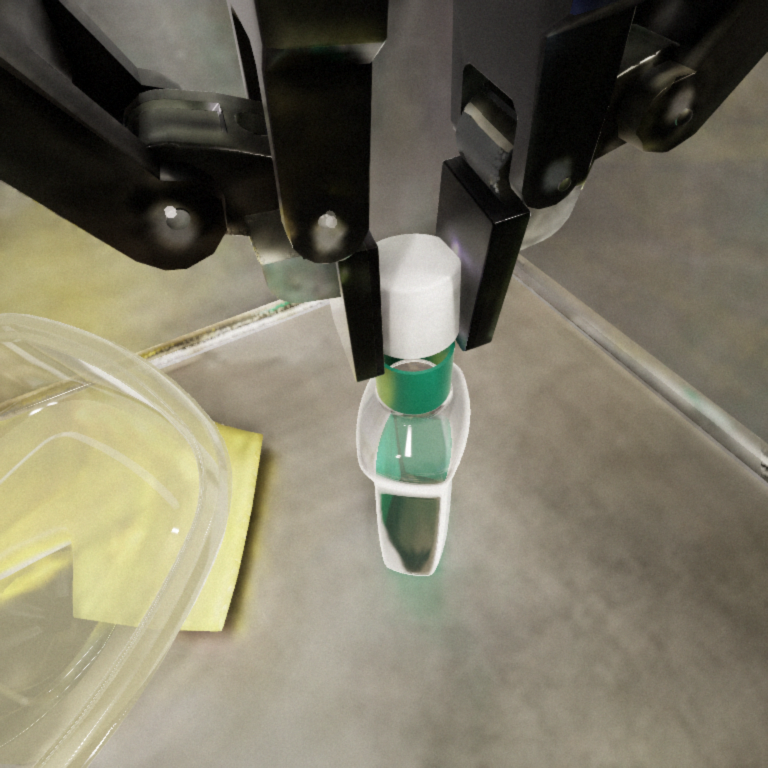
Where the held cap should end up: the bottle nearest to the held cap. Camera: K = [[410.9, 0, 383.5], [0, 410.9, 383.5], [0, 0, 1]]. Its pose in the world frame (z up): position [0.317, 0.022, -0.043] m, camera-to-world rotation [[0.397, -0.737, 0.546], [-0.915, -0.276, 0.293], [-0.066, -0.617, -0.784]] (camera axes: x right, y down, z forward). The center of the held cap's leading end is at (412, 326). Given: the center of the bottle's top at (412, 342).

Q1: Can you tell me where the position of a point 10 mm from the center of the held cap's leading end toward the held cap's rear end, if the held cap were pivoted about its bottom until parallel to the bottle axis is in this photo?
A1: (411, 294)
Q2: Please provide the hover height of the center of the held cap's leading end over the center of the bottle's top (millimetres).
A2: 1.0 mm
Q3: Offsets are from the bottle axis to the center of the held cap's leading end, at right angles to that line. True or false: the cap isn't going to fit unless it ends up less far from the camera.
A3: True
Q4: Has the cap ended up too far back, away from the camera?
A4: Yes
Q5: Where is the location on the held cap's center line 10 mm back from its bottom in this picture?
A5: (409, 293)
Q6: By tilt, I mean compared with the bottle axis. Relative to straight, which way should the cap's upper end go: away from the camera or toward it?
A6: Its upper end should go toward the camera.
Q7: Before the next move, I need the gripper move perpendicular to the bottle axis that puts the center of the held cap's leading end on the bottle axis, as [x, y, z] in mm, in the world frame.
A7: [-3.9, -1.6, 0.0]
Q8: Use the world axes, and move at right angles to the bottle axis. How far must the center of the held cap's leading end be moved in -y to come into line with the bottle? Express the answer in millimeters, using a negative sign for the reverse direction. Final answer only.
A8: +1.6
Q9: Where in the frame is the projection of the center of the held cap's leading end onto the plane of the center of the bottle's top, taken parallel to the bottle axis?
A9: (412, 329)
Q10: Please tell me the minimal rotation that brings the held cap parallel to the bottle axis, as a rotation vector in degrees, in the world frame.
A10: [4, -3, 0]
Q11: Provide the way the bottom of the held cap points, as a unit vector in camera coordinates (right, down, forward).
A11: [0.11, 0.67, 0.73]
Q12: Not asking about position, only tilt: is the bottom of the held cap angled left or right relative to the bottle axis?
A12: Right
